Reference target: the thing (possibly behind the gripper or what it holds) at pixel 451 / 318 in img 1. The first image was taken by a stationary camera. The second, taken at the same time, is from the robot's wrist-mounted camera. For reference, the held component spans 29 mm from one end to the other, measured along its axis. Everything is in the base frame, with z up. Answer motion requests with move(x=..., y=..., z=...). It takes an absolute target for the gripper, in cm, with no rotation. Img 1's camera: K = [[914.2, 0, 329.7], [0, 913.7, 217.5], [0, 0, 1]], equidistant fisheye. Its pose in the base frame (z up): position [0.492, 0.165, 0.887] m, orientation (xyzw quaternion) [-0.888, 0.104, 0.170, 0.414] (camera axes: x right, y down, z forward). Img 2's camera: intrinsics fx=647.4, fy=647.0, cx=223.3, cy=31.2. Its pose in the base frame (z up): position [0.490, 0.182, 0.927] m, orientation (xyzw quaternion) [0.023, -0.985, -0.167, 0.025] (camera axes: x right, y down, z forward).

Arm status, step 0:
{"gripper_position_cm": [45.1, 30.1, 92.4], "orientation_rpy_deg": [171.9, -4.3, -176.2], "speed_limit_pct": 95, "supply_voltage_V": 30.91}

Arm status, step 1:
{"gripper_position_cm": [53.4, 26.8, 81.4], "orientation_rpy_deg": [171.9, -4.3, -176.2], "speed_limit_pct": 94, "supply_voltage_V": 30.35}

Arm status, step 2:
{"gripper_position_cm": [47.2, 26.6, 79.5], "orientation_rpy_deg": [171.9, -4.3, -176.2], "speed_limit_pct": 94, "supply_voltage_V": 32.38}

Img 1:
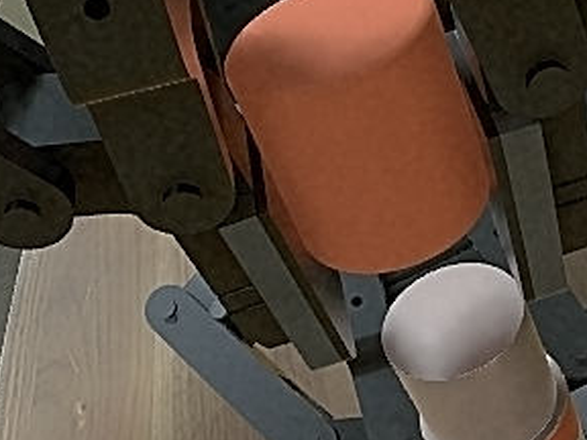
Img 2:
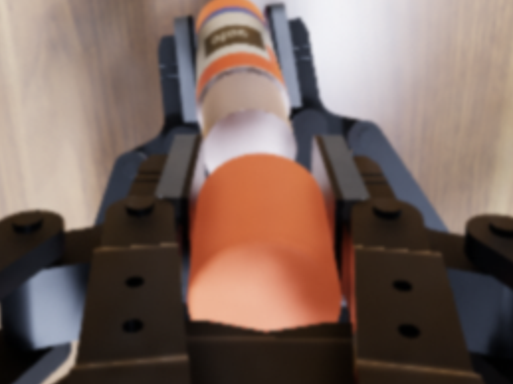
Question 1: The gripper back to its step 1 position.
move(x=53.4, y=26.8, z=81.4)

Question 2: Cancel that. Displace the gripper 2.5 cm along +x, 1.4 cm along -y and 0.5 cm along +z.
move(x=49.7, y=25.2, z=80.0)
